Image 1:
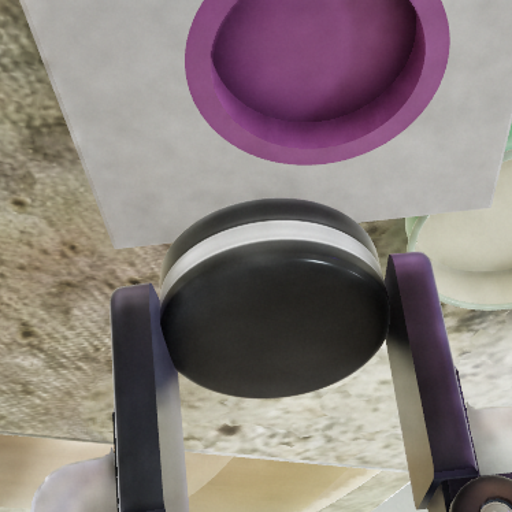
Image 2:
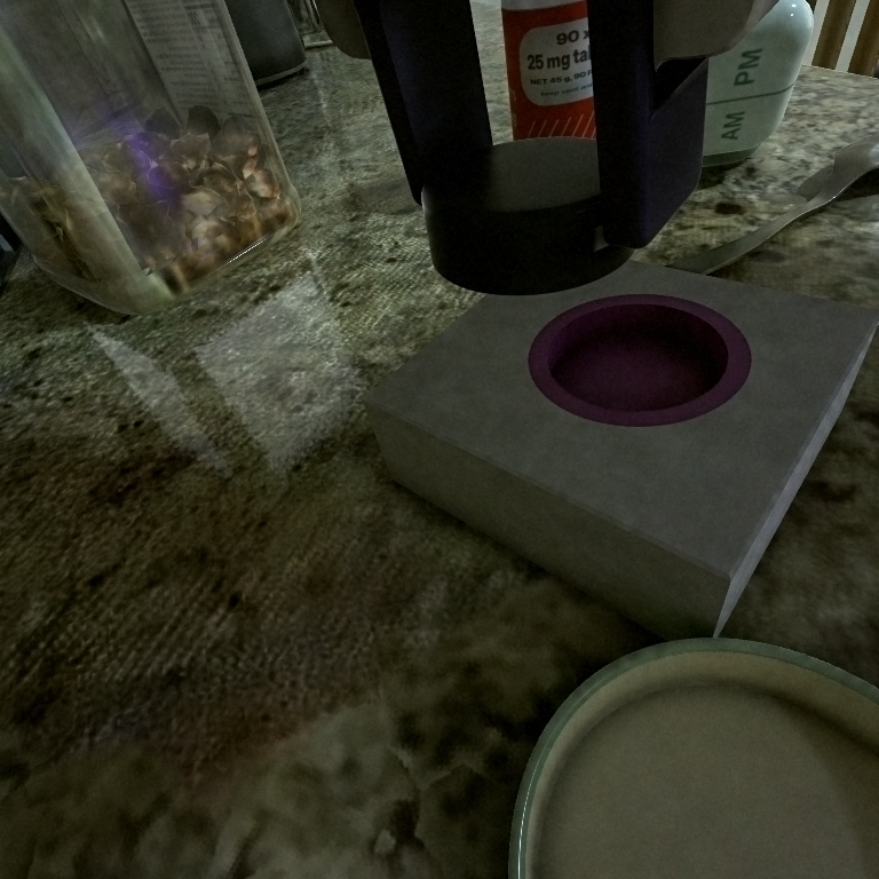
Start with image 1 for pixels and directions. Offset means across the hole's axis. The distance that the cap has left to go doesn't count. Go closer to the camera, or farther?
Closer.
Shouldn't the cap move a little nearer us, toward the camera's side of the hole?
Yes
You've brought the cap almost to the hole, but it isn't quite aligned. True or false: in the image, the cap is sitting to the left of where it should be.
True
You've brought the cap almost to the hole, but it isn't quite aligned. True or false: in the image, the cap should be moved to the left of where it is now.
False
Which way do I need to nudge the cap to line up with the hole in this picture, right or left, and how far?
Right, 14.9 mm
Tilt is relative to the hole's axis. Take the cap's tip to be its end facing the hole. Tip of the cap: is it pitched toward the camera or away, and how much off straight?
Away, 3.5°
